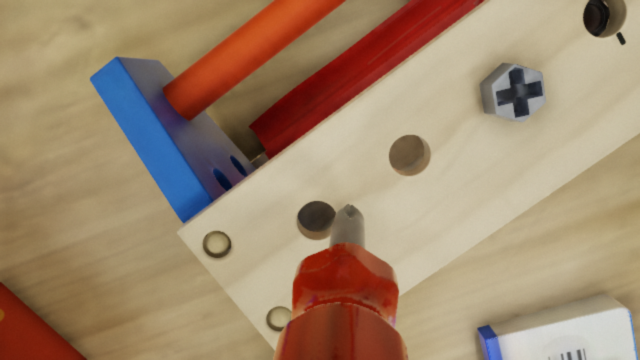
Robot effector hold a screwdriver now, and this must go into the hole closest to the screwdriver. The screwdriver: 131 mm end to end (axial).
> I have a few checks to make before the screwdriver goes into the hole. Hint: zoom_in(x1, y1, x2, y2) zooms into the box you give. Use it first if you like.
zoom_in(270, 120, 450, 300)
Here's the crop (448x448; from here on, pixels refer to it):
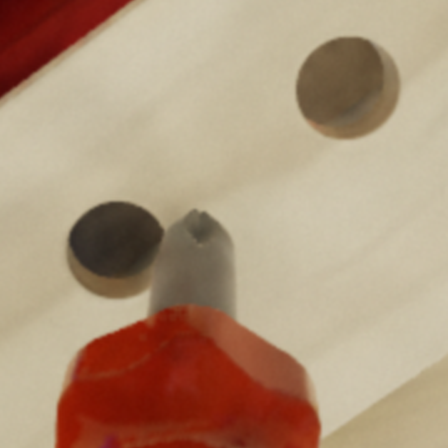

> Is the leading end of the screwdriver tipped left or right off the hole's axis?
Right

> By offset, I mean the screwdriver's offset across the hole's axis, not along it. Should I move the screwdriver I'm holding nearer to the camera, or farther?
I should move it farther.

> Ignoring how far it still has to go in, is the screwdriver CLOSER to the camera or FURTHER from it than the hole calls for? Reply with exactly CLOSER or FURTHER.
CLOSER
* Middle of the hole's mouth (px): (117, 250)
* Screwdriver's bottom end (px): (197, 222)
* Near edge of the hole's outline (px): (108, 202)
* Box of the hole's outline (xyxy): [67, 202, 167, 298]
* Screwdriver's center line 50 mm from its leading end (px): (187, 407)
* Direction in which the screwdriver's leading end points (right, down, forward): [0.08, -0.30, 0.95]
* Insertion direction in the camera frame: [-0.03, -0.21, 0.98]
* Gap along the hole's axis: 8.9 mm
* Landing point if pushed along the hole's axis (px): (192, 206)
